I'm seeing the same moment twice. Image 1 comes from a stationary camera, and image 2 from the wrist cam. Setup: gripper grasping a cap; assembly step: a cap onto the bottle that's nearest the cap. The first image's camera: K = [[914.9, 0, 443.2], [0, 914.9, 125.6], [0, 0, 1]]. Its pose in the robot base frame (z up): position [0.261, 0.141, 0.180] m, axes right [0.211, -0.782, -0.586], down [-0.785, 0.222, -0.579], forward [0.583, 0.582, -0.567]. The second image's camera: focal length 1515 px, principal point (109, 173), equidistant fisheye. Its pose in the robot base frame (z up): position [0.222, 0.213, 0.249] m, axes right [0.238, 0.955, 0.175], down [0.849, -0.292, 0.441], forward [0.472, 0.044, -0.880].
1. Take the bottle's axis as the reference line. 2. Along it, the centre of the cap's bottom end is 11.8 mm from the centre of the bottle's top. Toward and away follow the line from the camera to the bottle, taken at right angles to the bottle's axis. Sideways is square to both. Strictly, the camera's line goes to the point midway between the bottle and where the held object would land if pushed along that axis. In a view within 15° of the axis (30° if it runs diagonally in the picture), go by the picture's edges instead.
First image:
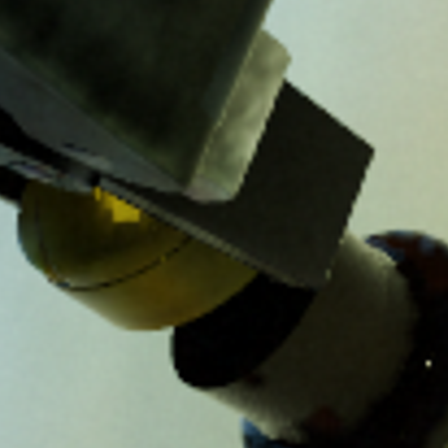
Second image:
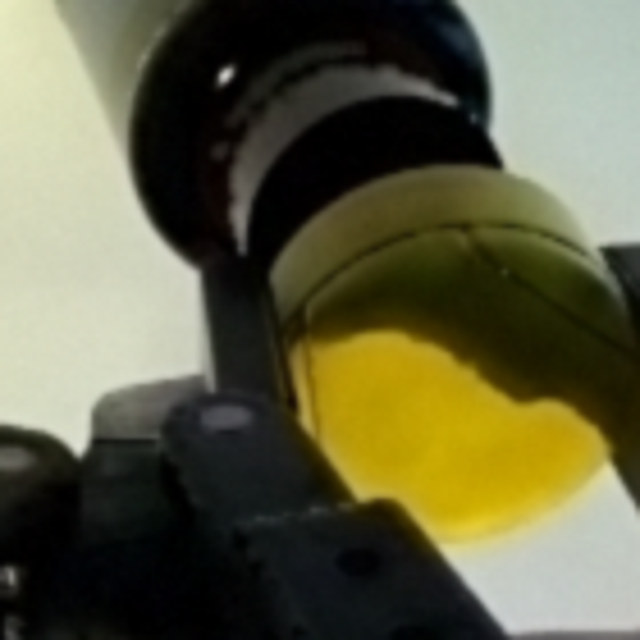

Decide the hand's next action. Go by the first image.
Tilt the cap's rear end 7 deg toward the bottom of the picture and 8 deg away from the viewer, pivoting on its leading end. Move the cap 5.1 mm toward the bottom of the picture and 3.9 mm toward the viewer. Then guide it straight on.
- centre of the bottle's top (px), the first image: (247, 287)
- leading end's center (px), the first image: (200, 212)
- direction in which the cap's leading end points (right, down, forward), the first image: [0.43, 0.64, 0.63]
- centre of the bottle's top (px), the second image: (380, 223)
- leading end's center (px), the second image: (431, 317)
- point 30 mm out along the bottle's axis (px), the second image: (477, 365)
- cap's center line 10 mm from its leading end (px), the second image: (449, 373)
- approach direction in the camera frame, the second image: [-0.17, -0.44, 0.88]
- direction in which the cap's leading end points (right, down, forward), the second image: [-0.02, -0.52, 0.85]
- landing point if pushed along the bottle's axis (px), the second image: (396, 265)
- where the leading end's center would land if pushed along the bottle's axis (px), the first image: (256, 252)
